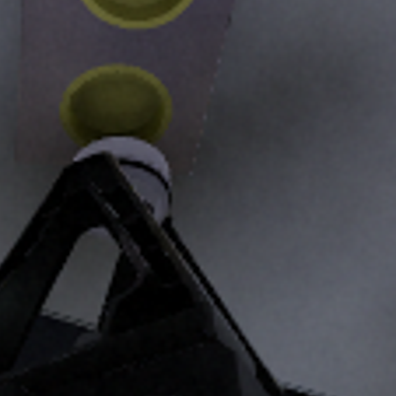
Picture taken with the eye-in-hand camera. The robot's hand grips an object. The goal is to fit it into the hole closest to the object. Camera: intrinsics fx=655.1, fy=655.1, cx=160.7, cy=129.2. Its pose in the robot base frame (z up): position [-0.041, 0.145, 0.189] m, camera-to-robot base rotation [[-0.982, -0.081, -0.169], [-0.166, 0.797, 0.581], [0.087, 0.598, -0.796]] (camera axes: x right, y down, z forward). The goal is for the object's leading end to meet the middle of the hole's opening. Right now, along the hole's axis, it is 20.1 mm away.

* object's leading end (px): (119, 174)
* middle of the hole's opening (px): (116, 112)
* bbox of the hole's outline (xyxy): [67, 71, 164, 150]
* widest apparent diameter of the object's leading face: 99 px
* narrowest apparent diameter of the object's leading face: 74 px
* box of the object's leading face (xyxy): [69, 135, 168, 209]
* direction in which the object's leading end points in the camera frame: [-0.06, -0.61, 0.79]
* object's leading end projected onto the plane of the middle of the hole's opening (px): (117, 130)
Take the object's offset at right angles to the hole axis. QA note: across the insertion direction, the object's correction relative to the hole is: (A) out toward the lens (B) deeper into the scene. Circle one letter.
A
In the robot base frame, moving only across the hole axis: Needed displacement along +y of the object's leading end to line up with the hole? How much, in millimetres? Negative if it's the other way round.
-6.3
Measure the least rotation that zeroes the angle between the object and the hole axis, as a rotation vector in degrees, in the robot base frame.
[1, -1, 0]
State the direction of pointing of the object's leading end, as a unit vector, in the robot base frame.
[-0.02, -0.02, -1.00]
